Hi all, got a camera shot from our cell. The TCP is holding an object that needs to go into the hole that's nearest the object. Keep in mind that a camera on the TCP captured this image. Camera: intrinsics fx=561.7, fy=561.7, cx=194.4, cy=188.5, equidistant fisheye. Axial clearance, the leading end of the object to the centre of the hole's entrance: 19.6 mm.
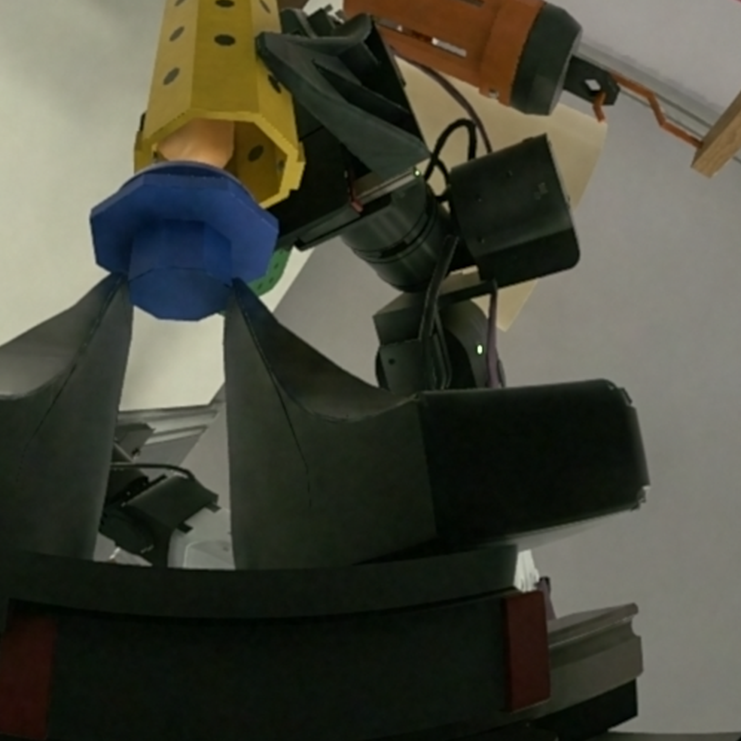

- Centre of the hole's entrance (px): (217, 170)
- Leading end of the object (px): (185, 205)
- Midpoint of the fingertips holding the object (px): (179, 263)
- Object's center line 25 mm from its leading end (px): (179, 282)
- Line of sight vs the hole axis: 44.9 degrees
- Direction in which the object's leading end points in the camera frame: [0.04, -0.73, 0.68]
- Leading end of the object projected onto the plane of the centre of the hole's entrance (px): (188, 155)
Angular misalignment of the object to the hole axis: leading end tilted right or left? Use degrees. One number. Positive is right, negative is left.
-0.1
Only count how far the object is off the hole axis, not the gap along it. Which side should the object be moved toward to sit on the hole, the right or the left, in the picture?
right
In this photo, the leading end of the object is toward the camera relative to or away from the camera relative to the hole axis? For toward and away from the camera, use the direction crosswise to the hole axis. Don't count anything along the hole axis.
Toward
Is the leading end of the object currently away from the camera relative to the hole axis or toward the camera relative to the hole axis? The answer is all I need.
Toward
